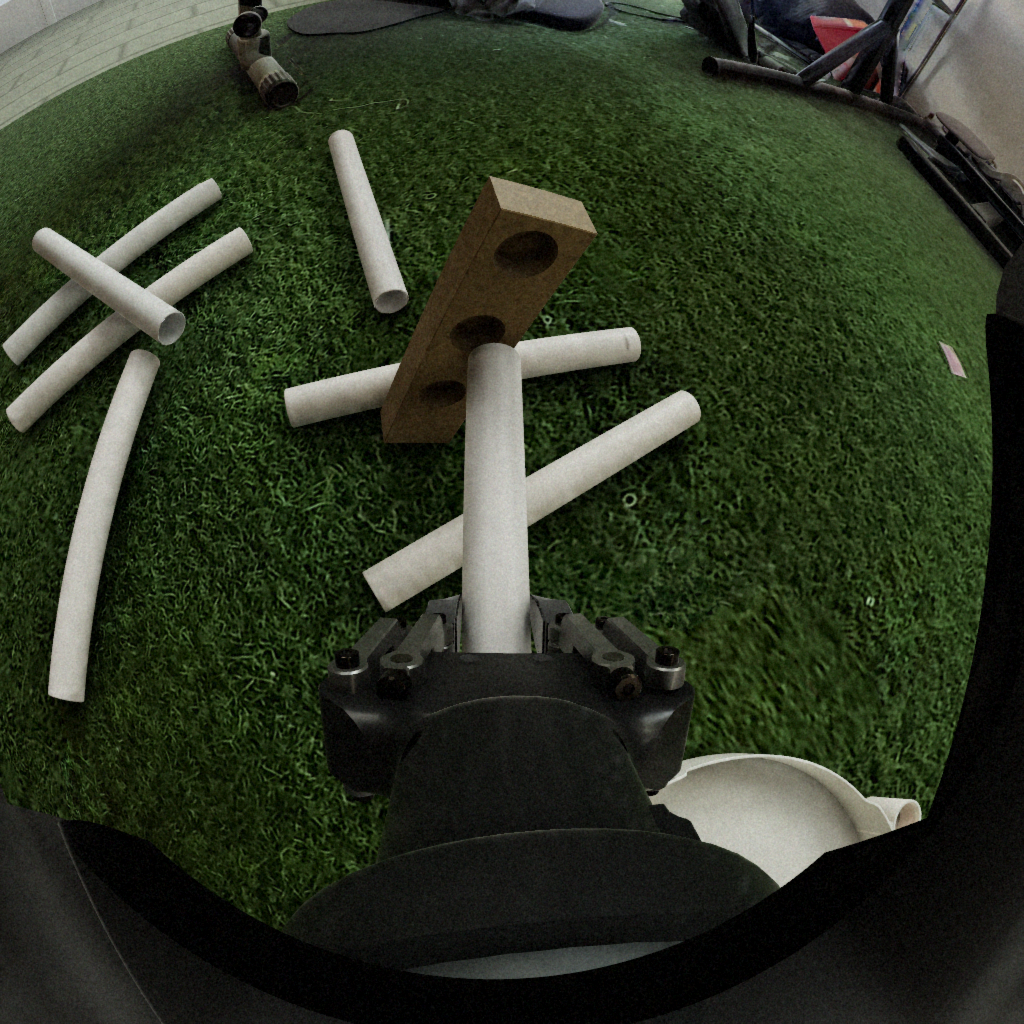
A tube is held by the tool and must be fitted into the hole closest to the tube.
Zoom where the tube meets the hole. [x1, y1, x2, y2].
[370, 230, 650, 510]
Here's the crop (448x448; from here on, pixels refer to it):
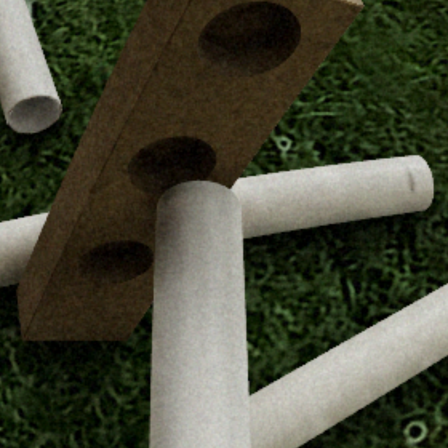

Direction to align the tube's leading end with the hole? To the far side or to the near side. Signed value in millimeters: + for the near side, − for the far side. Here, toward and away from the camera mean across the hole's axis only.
19.6

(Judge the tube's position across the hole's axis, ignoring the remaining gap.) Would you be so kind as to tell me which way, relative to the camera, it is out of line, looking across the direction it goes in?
Away from the camera

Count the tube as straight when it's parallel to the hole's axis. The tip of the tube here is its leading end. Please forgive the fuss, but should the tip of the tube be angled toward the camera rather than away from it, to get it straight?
Yes

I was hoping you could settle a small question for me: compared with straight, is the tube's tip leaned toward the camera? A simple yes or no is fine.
No
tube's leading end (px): (198,208)
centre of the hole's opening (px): (172,166)
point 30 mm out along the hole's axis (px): (188,238)
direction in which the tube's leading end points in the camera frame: [-0.02, -0.90, 0.43]
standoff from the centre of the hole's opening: 5.9 mm
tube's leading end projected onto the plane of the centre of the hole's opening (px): (195,195)
